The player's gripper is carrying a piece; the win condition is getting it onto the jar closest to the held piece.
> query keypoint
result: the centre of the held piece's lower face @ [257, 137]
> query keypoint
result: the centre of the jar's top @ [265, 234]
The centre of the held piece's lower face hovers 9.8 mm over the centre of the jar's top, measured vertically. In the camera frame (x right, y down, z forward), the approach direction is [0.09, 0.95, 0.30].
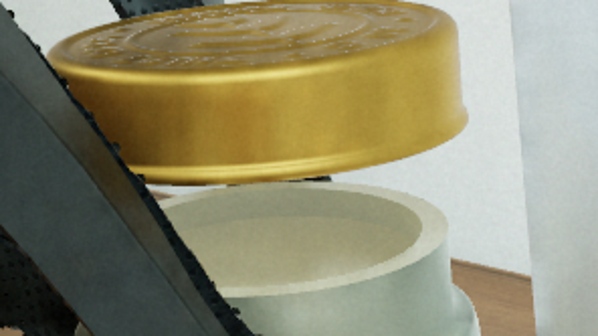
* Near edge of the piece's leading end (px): [261, 186]
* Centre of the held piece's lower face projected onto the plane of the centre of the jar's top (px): [265, 234]
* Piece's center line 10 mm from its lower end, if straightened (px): [249, 35]
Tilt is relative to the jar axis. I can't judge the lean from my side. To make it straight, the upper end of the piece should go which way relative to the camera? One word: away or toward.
toward
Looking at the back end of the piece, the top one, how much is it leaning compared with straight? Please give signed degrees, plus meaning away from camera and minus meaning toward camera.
+3.2°
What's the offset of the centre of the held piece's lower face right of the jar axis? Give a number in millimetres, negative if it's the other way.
-0.1
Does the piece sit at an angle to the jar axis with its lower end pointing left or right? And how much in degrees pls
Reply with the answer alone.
Right, 0.2°
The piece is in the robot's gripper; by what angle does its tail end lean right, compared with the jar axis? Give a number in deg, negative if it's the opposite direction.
-0.2
